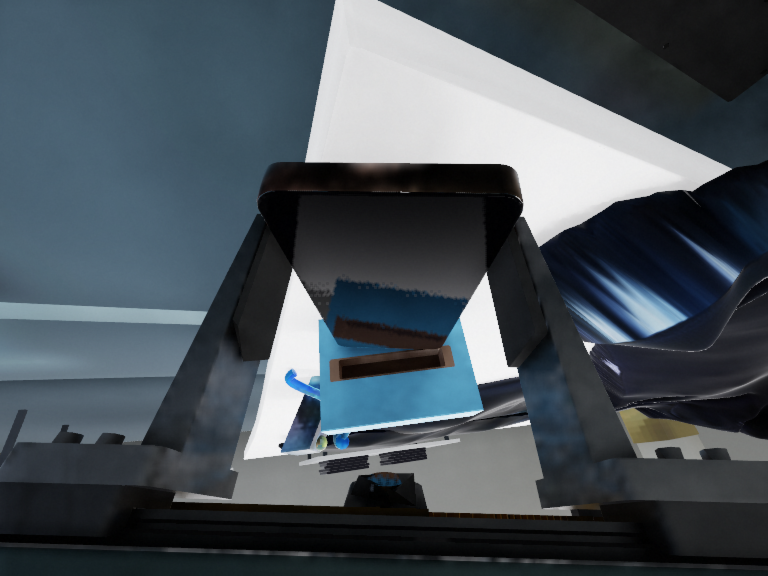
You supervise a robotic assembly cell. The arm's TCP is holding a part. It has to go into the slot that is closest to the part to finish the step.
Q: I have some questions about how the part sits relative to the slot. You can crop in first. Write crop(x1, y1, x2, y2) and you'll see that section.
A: crop(220, 50, 580, 410)
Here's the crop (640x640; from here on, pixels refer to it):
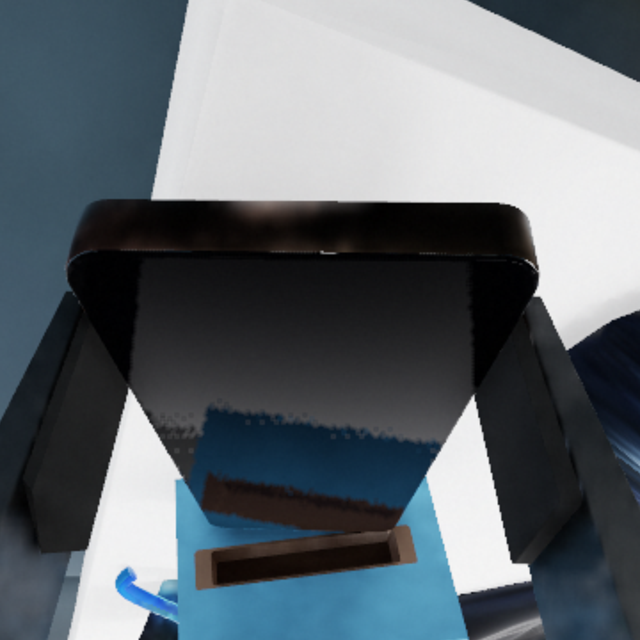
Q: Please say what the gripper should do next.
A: Swing the part's back end 4° further from the camera, pivoting on its leading end. Roll it 9° anticlockwise, as seen from its back end. Shift the part 2.1 mm to the right and 15.1 mm nearer to the camera. Then push it straight in.
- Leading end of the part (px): [301, 516]
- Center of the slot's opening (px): [305, 556]
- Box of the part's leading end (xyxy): [218, 500, 384, 532]
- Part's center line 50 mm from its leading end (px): [301, 475]
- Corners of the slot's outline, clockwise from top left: [210, 551], [393, 529], [401, 561], [212, 585]
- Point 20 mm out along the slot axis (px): [306, 541]
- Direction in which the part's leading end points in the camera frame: [0.02, 0.42, 0.91]
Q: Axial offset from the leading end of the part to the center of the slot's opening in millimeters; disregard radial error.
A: Can't tell exactly at this size: probably 0 to 9 mm. A closer look would help.
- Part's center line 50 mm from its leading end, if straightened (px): [302, 465]
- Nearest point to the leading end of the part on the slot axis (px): [305, 553]
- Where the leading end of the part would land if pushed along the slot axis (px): [301, 520]
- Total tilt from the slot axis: 4°
